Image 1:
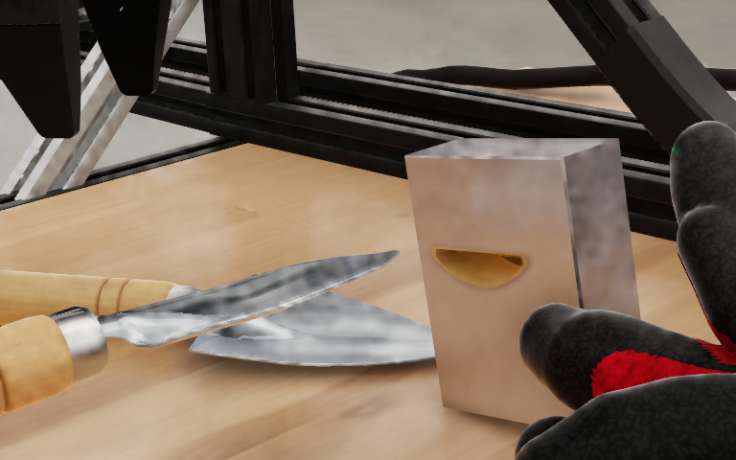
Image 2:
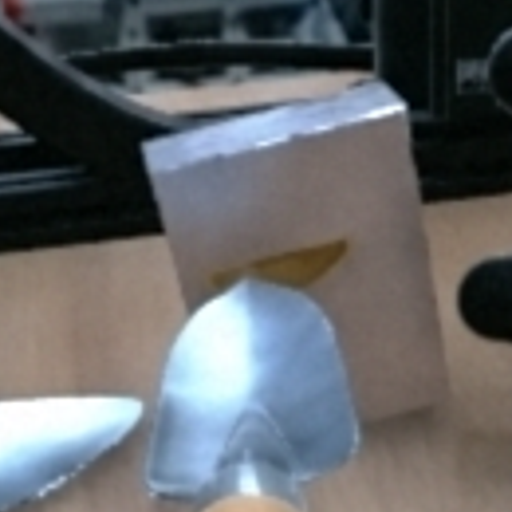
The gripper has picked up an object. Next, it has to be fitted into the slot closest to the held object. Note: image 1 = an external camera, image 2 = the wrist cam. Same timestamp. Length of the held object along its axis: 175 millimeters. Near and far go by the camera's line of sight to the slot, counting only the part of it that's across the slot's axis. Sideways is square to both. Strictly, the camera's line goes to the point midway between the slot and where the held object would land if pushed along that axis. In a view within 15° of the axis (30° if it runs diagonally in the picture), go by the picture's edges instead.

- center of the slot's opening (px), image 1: (479, 269)
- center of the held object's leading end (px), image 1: (398, 251)
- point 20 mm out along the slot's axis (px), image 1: (420, 292)
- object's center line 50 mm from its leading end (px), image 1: (213, 317)
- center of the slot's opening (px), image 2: (282, 275)
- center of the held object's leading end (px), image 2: (248, 279)
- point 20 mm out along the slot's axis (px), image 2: (299, 314)
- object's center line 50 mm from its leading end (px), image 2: (251, 421)
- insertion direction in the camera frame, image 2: [-0.13, -0.45, 0.88]
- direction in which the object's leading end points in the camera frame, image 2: [0.00, -0.51, 0.86]
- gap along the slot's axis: 17.9 mm
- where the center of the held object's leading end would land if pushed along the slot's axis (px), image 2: (235, 246)
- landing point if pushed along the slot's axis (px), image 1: (451, 232)

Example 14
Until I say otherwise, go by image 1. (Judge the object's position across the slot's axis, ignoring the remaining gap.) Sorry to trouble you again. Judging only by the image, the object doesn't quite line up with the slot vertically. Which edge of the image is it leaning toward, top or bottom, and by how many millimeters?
Top, 10.7 mm

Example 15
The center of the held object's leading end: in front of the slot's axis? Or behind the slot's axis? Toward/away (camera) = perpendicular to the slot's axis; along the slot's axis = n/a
behind

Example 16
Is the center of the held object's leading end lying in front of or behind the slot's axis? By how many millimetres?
behind, 4.7 mm

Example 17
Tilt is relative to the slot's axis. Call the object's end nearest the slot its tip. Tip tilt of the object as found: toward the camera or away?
As found, the tip is tilted 8.2° toward the camera.

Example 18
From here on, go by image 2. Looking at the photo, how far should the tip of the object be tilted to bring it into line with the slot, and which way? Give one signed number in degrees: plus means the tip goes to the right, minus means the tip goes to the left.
-8.1°

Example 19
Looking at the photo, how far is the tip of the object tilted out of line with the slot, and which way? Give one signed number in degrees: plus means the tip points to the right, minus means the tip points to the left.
8.1°

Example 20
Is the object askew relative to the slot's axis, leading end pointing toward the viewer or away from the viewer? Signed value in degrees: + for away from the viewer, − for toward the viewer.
-0.8
